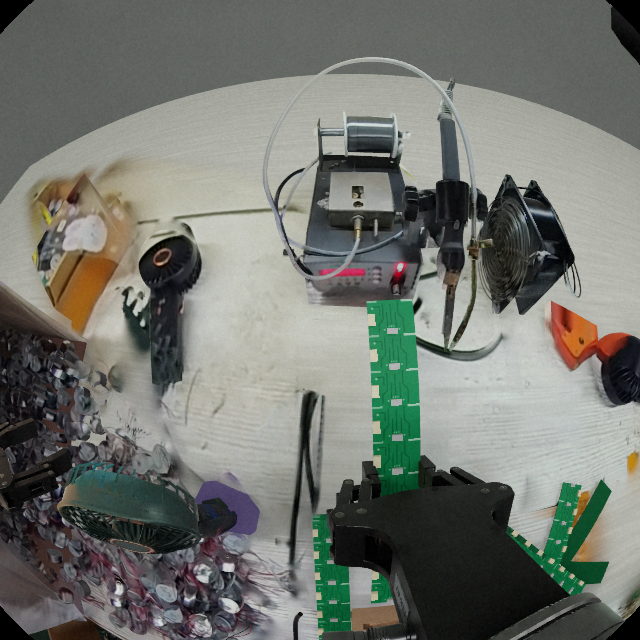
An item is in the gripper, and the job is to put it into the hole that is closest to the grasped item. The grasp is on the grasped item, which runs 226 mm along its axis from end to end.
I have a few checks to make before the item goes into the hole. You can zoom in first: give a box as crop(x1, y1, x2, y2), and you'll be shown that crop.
crop(340, 530, 450, 640)
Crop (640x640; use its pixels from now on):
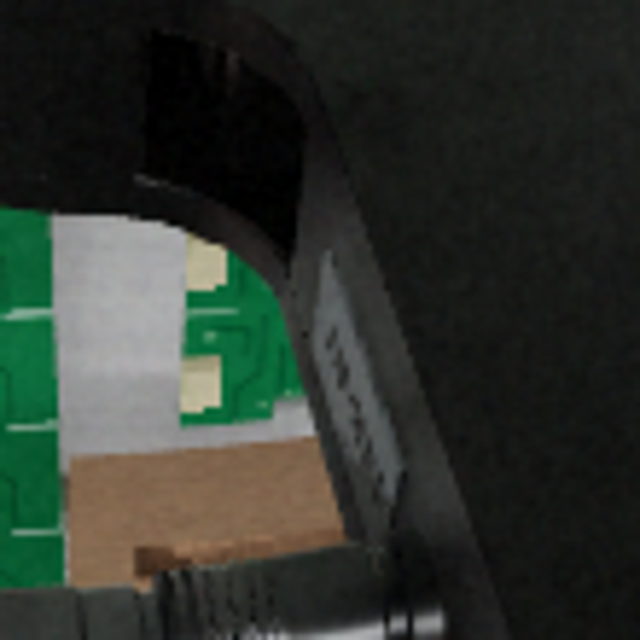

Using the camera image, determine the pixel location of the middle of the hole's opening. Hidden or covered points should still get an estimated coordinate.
[262, 552]

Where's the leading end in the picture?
[298, 420]

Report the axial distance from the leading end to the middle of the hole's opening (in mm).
27.0 mm

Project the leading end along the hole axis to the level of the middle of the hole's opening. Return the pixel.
[292, 544]

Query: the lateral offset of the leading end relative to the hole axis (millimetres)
4.1 mm
